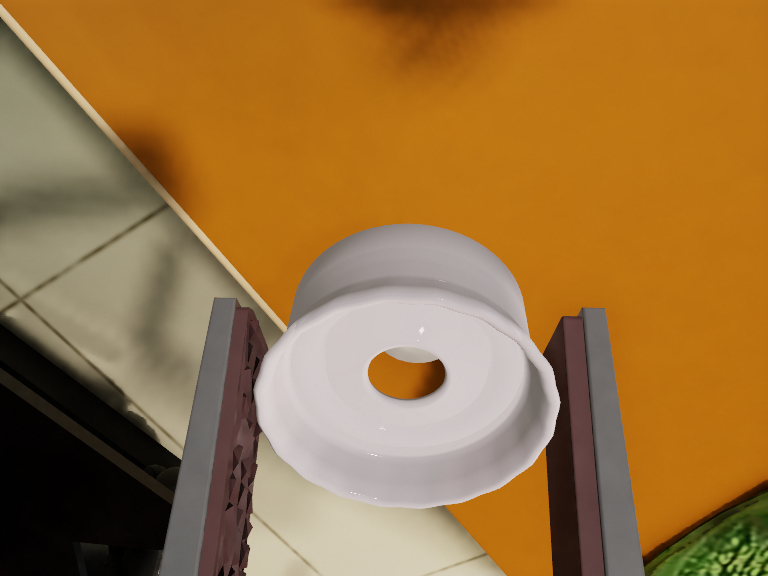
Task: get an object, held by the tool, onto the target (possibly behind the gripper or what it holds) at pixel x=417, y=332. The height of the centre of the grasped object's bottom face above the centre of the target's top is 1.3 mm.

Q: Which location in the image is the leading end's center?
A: [408, 321]
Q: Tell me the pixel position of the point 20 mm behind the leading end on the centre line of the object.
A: [405, 400]
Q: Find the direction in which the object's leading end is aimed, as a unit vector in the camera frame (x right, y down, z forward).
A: [0.05, -0.59, 0.80]
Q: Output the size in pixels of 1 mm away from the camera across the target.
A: 4.3
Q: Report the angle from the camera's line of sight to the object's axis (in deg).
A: 39 deg
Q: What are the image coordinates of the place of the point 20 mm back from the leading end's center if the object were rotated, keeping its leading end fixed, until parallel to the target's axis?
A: [405, 396]
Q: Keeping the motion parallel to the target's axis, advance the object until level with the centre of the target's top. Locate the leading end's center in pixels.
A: [408, 317]
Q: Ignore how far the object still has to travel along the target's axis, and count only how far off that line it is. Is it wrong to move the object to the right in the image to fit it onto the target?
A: No
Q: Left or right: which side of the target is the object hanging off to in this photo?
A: left
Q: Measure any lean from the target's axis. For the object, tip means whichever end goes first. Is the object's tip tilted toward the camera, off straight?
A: Yes.
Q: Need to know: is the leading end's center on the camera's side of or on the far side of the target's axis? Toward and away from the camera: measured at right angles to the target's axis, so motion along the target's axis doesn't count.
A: Camera's side
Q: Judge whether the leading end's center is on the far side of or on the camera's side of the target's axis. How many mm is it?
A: Camera's side, 3.4 mm
